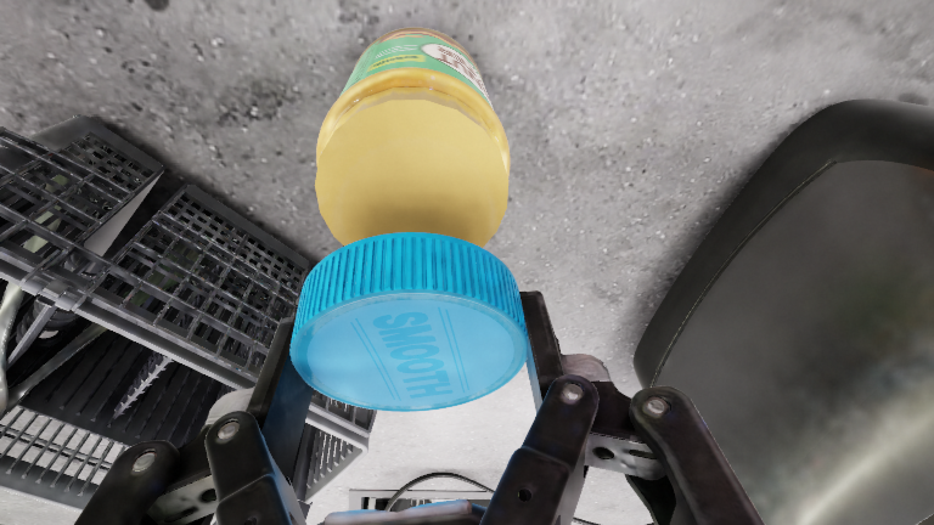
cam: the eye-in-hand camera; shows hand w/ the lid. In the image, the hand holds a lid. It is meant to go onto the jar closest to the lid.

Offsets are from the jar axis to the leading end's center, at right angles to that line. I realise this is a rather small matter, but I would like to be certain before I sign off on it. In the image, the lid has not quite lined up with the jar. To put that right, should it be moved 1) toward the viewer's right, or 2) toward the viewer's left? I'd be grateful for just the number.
2
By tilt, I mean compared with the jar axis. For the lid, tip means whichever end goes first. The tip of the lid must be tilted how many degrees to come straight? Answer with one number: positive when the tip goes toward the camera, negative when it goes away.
-13°
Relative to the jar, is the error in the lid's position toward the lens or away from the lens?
Away from the lens
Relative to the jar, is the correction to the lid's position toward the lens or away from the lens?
Toward the lens
